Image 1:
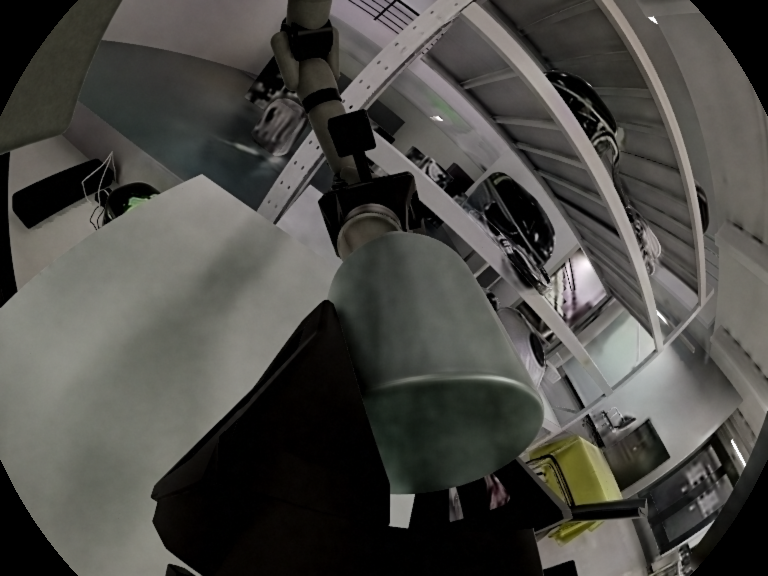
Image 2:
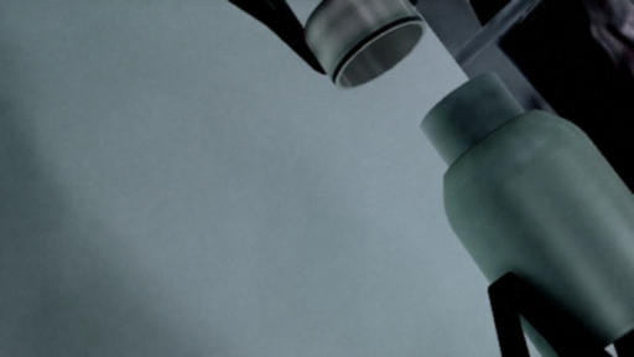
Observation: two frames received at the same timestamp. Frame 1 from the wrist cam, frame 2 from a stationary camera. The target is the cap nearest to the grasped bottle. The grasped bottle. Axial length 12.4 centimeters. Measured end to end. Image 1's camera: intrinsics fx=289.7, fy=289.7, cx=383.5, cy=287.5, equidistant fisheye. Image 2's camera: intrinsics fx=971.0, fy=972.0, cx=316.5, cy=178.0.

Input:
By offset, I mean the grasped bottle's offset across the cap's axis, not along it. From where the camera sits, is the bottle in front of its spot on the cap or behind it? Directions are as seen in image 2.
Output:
in front
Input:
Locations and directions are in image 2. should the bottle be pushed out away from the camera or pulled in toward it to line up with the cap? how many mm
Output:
pushed out away from the camera, 2.8 mm
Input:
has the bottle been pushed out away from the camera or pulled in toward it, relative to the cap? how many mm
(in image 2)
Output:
pulled in toward the camera, 2.8 mm
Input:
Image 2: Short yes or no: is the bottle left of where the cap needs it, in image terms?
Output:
No
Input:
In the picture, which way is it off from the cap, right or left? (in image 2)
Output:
right
